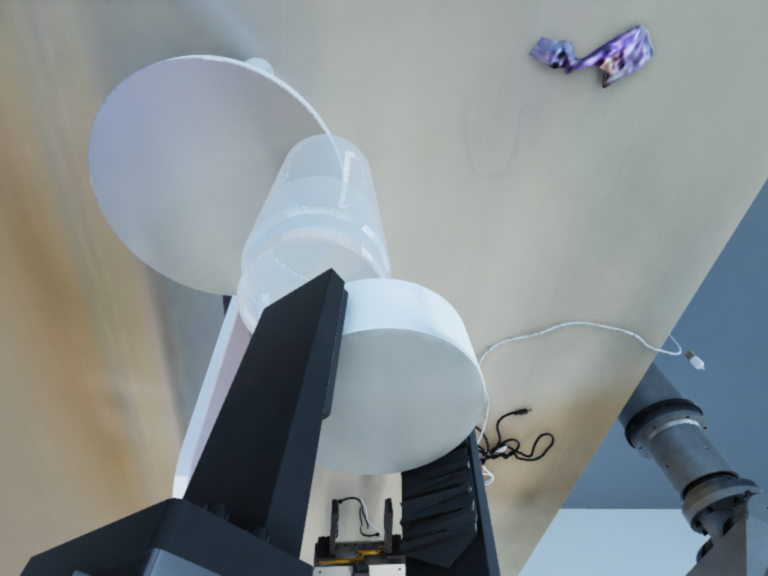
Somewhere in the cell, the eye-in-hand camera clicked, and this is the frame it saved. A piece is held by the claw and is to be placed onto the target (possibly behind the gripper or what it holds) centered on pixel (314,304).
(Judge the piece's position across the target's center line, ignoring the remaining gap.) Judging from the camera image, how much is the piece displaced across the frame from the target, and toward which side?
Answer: 24.7 mm toward the right
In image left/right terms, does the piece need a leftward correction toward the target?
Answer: Yes
